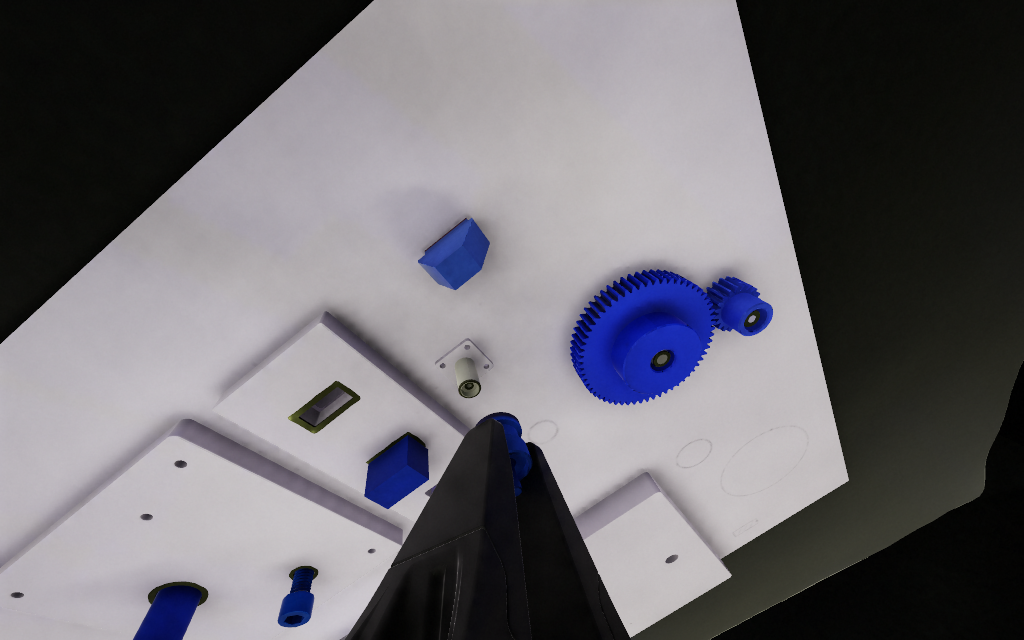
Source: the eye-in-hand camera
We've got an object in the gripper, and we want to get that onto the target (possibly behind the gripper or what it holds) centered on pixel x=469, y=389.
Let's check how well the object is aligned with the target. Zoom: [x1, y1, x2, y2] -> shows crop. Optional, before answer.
[370, 310, 560, 500]
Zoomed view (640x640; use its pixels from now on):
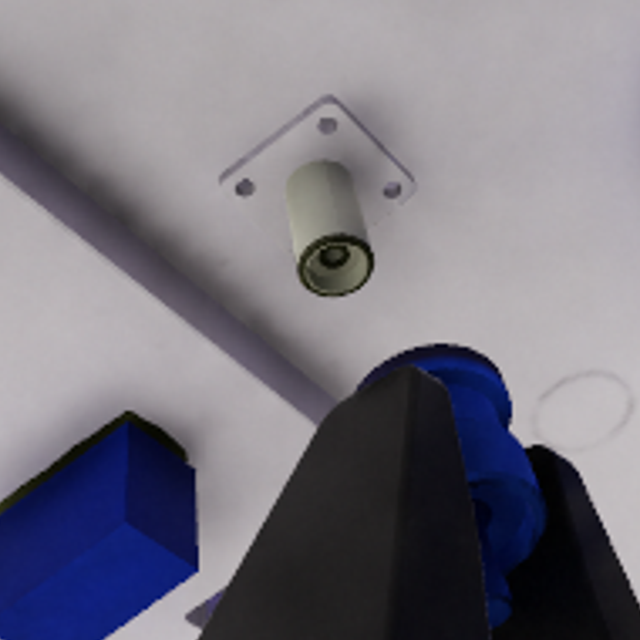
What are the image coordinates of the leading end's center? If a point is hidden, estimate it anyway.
(425, 402)
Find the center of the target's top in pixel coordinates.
(336, 268)
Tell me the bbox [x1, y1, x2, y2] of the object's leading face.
[345, 340, 503, 461]
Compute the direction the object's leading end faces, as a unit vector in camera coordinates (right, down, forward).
[-0.25, -0.46, 0.85]
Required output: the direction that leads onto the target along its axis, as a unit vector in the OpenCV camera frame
[-0.23, -0.46, 0.86]
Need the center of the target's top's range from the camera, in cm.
13.8 cm
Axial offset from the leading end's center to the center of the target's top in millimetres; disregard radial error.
26 mm
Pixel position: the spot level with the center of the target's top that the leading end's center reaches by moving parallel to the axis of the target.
(380, 231)
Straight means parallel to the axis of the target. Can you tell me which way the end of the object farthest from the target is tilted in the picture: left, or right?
Right
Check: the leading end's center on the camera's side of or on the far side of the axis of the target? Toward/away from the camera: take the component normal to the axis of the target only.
camera's side
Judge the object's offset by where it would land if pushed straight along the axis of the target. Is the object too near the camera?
Yes
